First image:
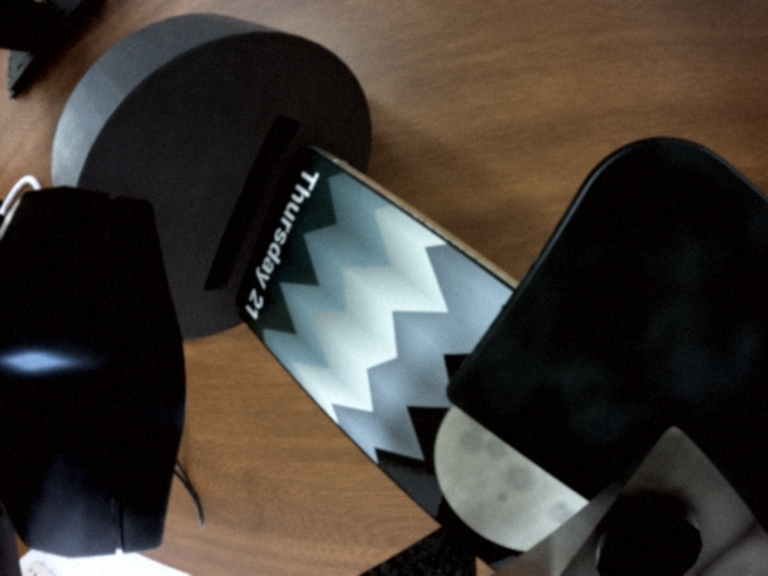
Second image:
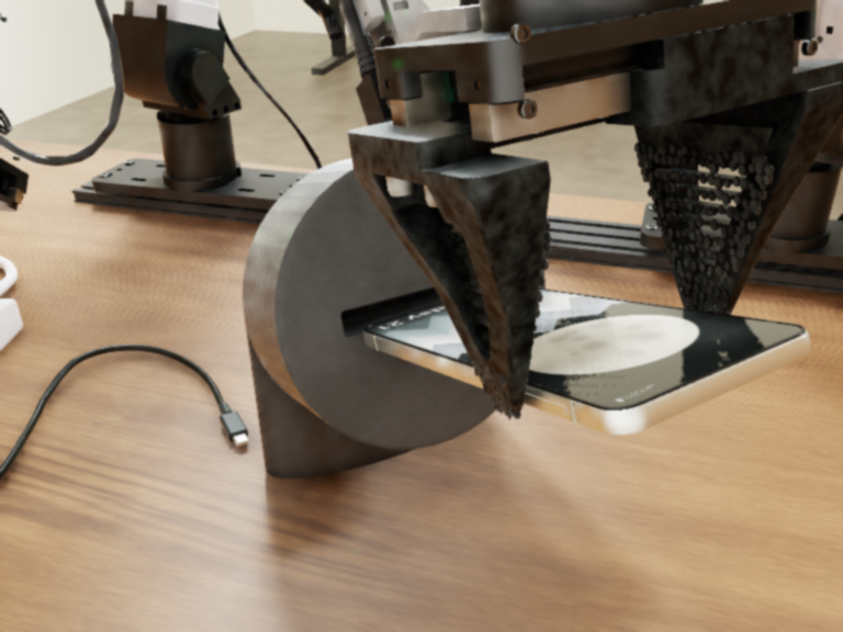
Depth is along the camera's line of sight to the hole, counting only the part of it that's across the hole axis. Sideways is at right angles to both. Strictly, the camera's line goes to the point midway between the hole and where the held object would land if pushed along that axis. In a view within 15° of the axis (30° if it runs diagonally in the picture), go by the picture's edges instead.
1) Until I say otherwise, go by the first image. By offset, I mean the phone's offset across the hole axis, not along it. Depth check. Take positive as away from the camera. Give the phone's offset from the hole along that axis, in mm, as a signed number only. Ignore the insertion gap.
+2.2
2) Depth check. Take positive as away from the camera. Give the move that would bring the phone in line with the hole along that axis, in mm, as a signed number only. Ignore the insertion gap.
-2.2
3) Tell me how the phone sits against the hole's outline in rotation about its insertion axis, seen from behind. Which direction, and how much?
Counterclockwise, 2 degrees
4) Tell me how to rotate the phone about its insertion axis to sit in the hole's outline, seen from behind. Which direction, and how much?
Clockwise, 2 degrees
